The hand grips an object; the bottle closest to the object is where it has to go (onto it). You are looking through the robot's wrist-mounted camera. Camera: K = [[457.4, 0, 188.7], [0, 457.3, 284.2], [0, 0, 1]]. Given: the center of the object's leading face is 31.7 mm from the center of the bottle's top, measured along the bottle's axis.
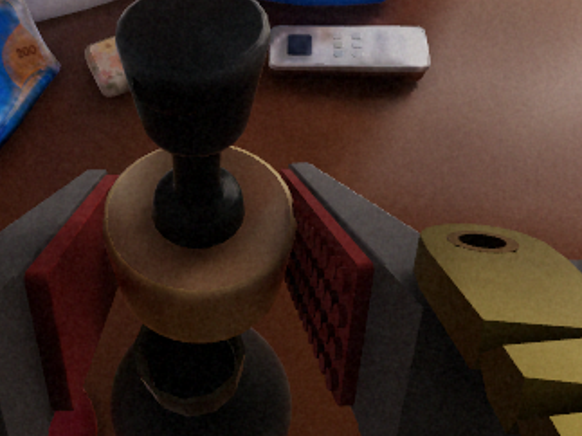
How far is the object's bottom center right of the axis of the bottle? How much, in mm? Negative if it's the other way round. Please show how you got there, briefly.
Bottom at (200, 270), bottle at (188, 347)
Gap along the axis ≈ 31.7 mm
Pushed straight on, it lands at (205, 320)
Its miss has a component of 20.5 px right
Scale that way ≈ 3.46 px/mm
Offset = 20.5 / 3.46 = 5.9 mm
Final answer: 5.9

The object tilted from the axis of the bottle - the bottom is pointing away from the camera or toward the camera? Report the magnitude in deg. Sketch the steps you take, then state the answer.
Bottom at (200, 270)
50 mm back along its center line: (193, 80)
If it were straight, that would be at (182, 92)
The difference has a component of 10.9 px away from the camera
At about 5.24 px/mm, that's 10.9 / 5.24 = 2.1 mm
Its rear end leans asin(2.1 / 50) = 2° that way, so its bottom points toward the camera
Final answer: toward, 2°

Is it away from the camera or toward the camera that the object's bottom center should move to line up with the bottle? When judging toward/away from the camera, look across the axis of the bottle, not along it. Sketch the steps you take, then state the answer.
Bottom at (200, 270), bottle at (188, 347)
Gap along the axis ≈ 31.7 mm
Pushed straight on, it lands at (205, 320)
Its miss has a component of 24.1 px away from the camera
Scale that way ≈ 3.26 px/mm
Offset = 24.1 / 3.26 = 7.4 mm
Final answer: toward
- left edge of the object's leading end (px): (119, 280)
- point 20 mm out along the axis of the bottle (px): (182, 322)
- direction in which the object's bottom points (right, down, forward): [0.04, 0.48, 0.87]
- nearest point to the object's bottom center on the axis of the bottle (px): (178, 302)
